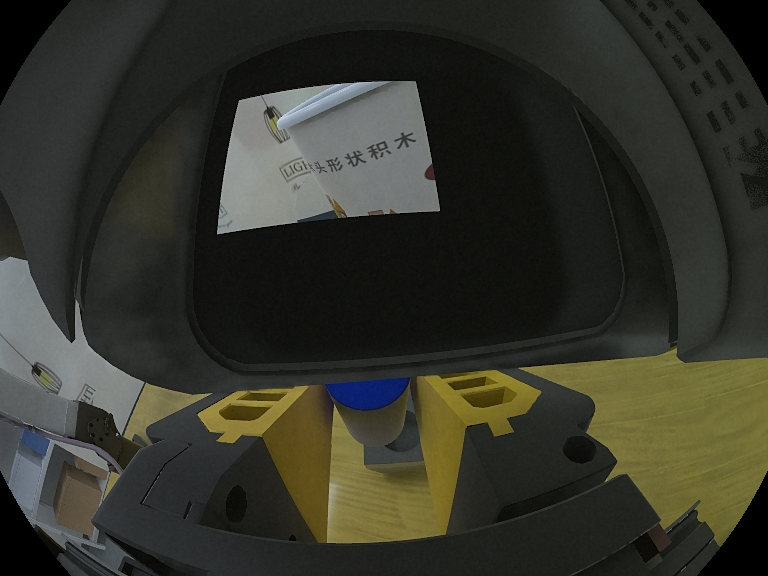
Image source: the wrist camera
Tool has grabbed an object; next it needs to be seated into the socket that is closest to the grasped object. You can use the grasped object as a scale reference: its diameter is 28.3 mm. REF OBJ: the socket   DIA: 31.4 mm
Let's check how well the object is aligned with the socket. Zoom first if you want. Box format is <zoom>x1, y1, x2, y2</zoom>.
<zoom>290, 370, 450, 530</zoom>
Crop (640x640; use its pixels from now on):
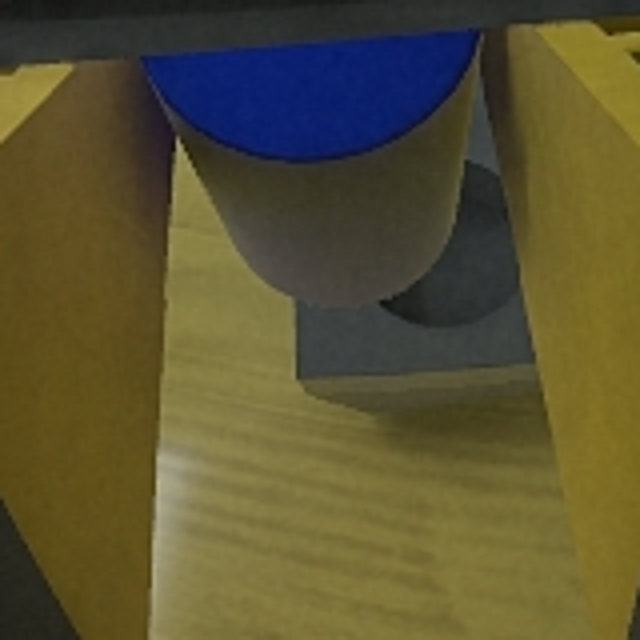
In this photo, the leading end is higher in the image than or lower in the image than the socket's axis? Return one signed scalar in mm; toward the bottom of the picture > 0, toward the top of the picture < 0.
+9.8
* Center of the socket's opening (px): [441, 240]
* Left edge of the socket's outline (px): [350, 241]
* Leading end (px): [340, 198]
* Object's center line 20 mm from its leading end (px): [331, 146]
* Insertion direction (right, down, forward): [0.02, 0.67, 0.74]
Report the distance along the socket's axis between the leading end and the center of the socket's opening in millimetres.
Can't tell exactly from nearly end-on: about 56 to 78 mm. A side view would settle it.
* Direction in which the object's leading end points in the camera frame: [0.02, 0.67, 0.74]
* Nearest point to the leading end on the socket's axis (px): [454, 123]
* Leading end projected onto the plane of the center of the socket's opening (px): [359, 295]
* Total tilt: 0°
